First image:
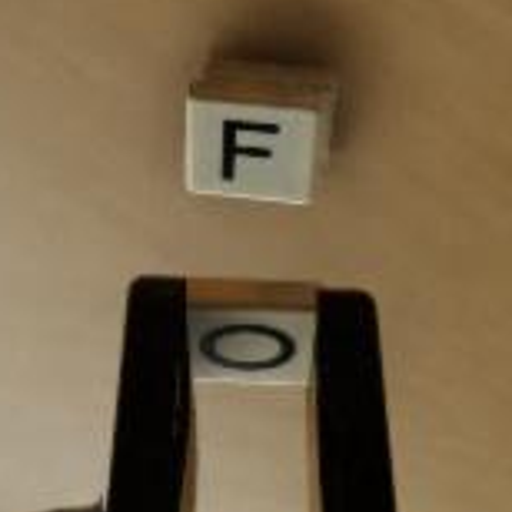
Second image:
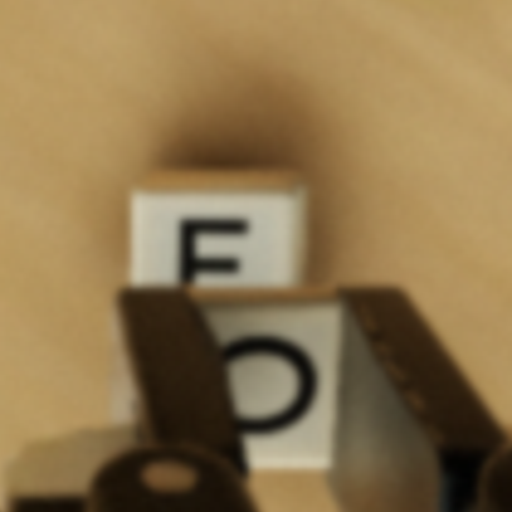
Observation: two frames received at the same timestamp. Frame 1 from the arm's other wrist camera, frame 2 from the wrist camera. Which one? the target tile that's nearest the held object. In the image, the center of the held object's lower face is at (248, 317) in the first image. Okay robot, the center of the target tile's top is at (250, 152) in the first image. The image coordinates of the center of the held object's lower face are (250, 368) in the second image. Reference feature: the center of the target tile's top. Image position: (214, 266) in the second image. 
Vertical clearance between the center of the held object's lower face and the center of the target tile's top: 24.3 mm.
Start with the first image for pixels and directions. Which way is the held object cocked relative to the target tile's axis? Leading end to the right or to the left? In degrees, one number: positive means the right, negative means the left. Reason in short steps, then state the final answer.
Leading end at (248, 317)
10 mm back along its center line: (248, 394)
If it were straight, that would be at (240, 386)
The difference has a component of 8.5 px to the right
At about 8.59 px/mm, that's 8.5 / 8.59 = 1.0 mm
Its tail end leans asin(1.0 / 10) = 6° that way, so its leading end points to the left
=> -6

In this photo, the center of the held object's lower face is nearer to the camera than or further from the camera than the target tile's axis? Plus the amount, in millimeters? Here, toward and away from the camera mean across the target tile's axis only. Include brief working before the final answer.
The first image: leading end at (248, 317), target tile at (250, 152)
The second image: leading end at (250, 368), target tile at (214, 266)
Let g be the gap along the axis, d the offset away from the first image's camera, and s the offset to the right in the first image
s ≈ 2.2 mm
In the first image it looks 20.0 mm out along the axis: 0.67 g + 0.74 d - 0.01 s = 20.0
In the second image it looks 10.9 mm out along the axis: 0.23 g + 0.9 d + 0.37 s = 10.9
Solving: g = 24.4 mm, d = 5.0 mm
=> 5.0 mm further

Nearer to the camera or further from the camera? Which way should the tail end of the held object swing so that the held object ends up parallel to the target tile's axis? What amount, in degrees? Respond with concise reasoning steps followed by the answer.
If it were straight, the held object would be seen about 50° from end-on
It's seen about 59° from end-on
Its tail end leans 59 - 50 = 9° further from the camera, so its leading end points nearer to the camera
=> 9 degrees nearer

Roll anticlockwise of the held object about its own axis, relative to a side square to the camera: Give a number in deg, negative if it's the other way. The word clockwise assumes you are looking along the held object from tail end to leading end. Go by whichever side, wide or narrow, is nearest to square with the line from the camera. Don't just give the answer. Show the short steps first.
Across its leading end, its midline runs from (172, 313) to (324, 320)
Square to the camera, that would run from (172, 315) to (324, 319)
So it's rolled about 2° clockwise
=> -2
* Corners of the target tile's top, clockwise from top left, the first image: (184, 93), (323, 106), (313, 208), (183, 194)
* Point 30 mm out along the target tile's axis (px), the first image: (228, 325)
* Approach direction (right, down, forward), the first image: [0.15, -0.54, 0.83]
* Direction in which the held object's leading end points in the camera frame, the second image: [-0.02, -0.33, 0.94]
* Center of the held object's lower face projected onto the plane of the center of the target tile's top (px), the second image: (230, 309)
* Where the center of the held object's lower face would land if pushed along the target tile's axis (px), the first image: (263, 180)
